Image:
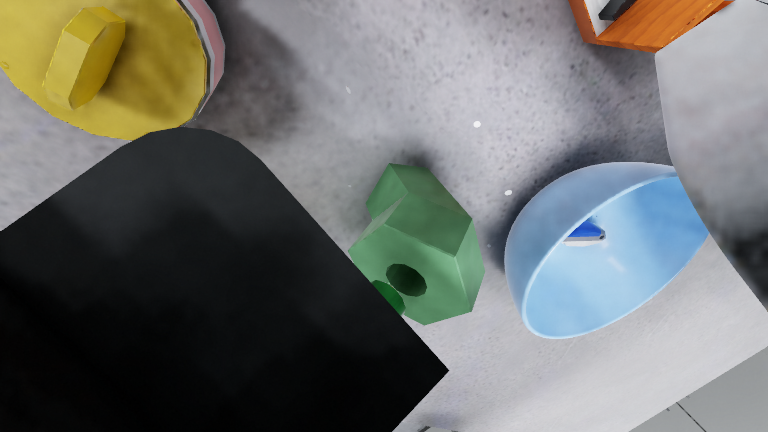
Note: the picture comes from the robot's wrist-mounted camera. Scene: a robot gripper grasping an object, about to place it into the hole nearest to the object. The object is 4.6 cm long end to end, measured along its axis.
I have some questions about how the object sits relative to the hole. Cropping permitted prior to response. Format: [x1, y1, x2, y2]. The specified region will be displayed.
[340, 170, 490, 320]
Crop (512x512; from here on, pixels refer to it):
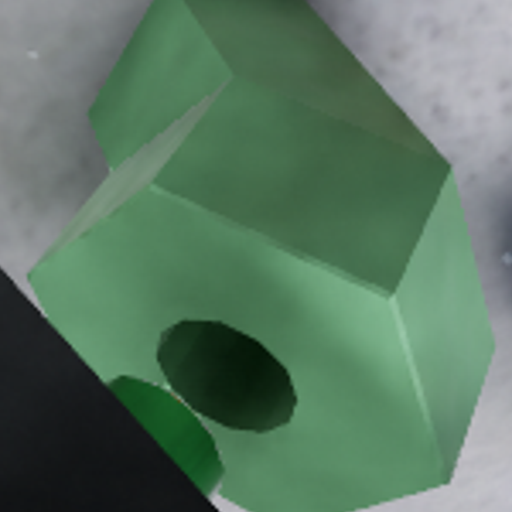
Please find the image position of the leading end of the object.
(167, 428)
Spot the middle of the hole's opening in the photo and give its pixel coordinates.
(224, 377)
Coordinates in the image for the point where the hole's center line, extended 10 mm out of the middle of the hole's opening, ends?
(191, 434)
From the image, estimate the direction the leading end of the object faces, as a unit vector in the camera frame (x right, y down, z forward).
[0.60, -0.53, 0.60]
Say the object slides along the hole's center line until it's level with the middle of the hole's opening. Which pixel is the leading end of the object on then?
(233, 317)
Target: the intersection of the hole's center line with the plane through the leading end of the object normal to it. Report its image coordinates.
(161, 487)
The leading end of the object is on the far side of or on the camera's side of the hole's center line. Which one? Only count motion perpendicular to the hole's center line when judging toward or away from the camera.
Camera's side
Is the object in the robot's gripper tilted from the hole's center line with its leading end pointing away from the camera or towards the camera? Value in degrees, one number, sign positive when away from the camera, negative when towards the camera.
-5
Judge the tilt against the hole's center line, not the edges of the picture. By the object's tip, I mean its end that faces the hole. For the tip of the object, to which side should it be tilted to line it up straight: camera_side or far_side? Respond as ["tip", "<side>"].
["tip", "far_side"]
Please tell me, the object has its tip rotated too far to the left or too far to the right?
Too far to the right.
